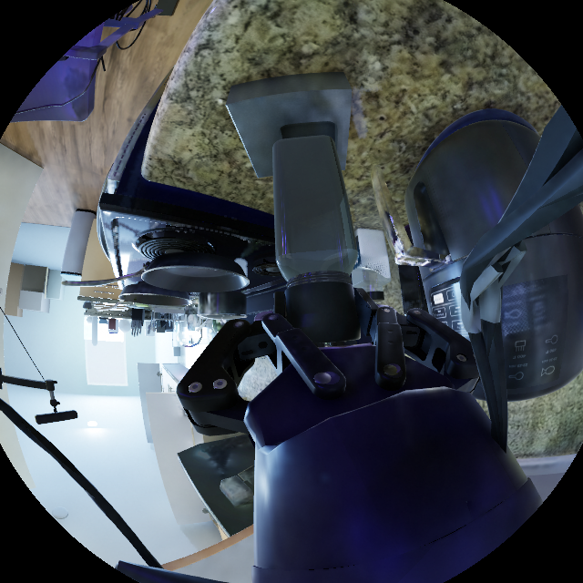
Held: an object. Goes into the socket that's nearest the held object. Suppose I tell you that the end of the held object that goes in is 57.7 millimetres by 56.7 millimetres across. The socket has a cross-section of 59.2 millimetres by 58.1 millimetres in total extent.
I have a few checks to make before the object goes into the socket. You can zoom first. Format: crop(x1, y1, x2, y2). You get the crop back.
crop(160, 80, 500, 420)
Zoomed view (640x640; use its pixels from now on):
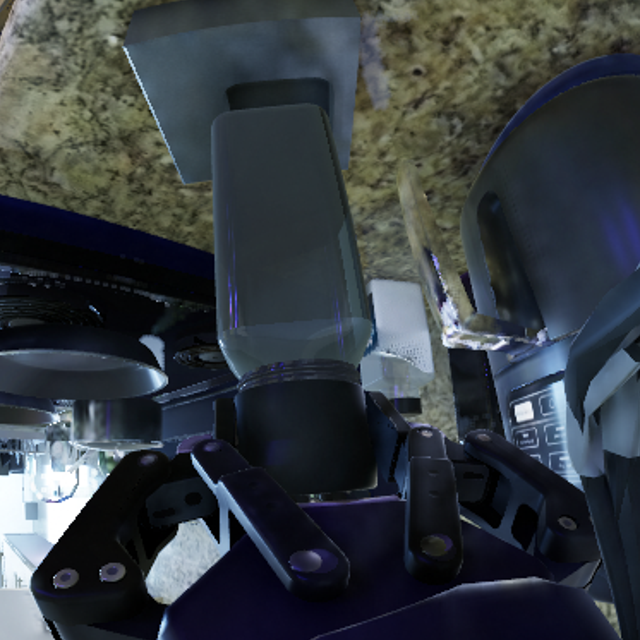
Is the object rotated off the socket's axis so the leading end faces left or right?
left
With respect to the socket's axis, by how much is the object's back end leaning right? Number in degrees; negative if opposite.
2
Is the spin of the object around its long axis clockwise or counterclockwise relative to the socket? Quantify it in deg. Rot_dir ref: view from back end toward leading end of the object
clockwise, 1 deg
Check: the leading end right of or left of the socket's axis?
left
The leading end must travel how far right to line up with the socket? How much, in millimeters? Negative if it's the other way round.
6
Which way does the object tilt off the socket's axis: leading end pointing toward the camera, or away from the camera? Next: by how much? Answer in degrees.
away, 2 deg
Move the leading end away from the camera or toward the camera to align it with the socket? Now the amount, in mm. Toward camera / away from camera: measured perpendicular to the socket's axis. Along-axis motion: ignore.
away, 4 mm
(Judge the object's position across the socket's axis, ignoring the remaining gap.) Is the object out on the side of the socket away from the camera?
No
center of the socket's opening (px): [281, 118]
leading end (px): [272, 142]
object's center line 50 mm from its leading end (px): [282, 215]
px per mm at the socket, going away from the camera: 1.2
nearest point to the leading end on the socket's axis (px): [284, 146]
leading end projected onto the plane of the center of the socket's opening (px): [269, 114]
